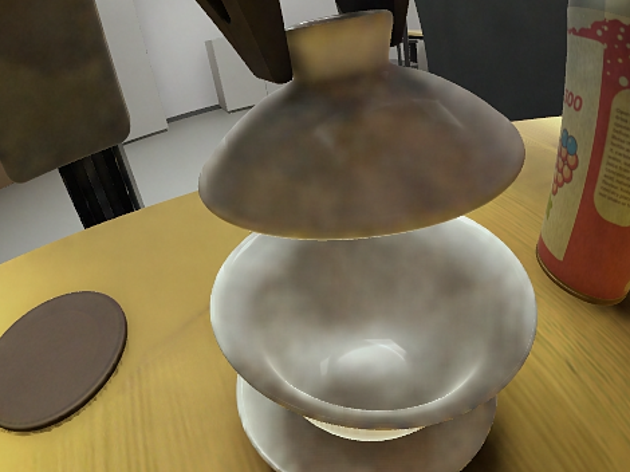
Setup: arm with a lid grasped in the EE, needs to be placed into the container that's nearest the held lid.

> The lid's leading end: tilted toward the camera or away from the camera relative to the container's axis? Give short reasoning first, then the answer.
If it were straight, the lid would be seen about 71° from end-on
It's seen about 68° from end-on
Its back end leans 71 - 68 = 3° toward the camera, so its leading end points away from the camera
Final answer: Away
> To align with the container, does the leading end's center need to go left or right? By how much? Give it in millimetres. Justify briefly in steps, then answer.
Leading end at [357, 142], container at [374, 274]
Gap along the axis ≈ 33.3 mm
Pushed straight in, it lands at [361, 260]
Its miss has a component of 14.1 px left
Scale that way ≈ 3.7 px/mm
Offset = 14.1 / 3.7 = 3.8 mm
Final answer: Right, 3.8 mm
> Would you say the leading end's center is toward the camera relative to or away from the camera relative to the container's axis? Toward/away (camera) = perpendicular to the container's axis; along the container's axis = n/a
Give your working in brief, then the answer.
Leading end at [357, 142], container at [374, 274]
Gap along the axis ≈ 33.3 mm
Pushed straight in, it lands at [361, 260]
Its miss has a component of 14.4 px away from the camera
Scale that way ≈ 2.31 px/mm
Offset = 14.4 / 2.31 = 6.2 mm
Final answer: Away
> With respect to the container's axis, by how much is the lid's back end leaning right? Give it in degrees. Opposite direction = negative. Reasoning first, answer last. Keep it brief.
Leading end at [357, 142]
20 mm back along its center line: [338, 57]
If it were straight, that would be at [349, 56]
The difference has a component of 10.1 px left
At about 4.79 px/mm, that's 10.1 / 4.79 = 2.1 mm
Its back end leans asin(2.1 / 20) = 6° that way, so its leading end points right
Final answer: -6
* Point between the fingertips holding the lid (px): [330, 60]
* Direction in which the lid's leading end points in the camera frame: [0.31, 0.71, 0.63]
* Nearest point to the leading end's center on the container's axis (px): [374, 152]
